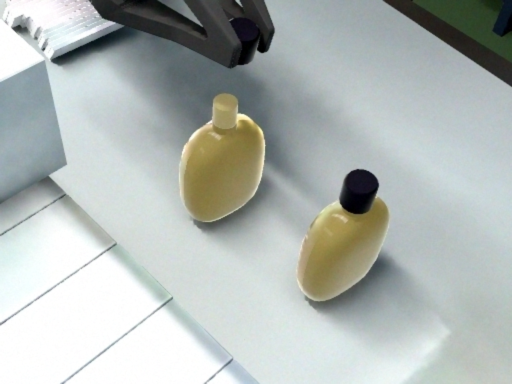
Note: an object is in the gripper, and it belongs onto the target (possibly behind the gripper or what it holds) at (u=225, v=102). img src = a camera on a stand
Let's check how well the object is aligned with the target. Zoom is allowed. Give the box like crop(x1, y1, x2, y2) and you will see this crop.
crop(160, 30, 300, 170)
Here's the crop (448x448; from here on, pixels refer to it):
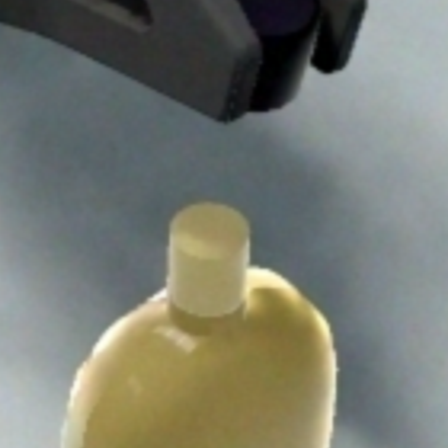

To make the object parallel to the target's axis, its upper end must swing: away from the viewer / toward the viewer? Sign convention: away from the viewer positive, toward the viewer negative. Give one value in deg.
7

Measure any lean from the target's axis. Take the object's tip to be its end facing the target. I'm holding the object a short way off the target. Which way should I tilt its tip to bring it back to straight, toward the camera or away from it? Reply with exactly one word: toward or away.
toward

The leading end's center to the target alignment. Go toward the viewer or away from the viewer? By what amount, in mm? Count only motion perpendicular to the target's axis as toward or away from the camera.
0.6 mm away

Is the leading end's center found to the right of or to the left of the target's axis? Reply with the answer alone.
right

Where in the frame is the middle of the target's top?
x=210, y=230

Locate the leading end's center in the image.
x=247, y=71

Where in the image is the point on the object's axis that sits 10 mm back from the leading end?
x=260, y=19

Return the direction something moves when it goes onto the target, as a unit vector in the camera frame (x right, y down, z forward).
[-0.07, 0.62, 0.78]

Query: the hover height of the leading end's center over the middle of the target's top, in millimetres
30.2

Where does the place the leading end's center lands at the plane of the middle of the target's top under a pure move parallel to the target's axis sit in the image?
x=237, y=235

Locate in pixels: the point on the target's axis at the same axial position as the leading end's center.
x=218, y=66
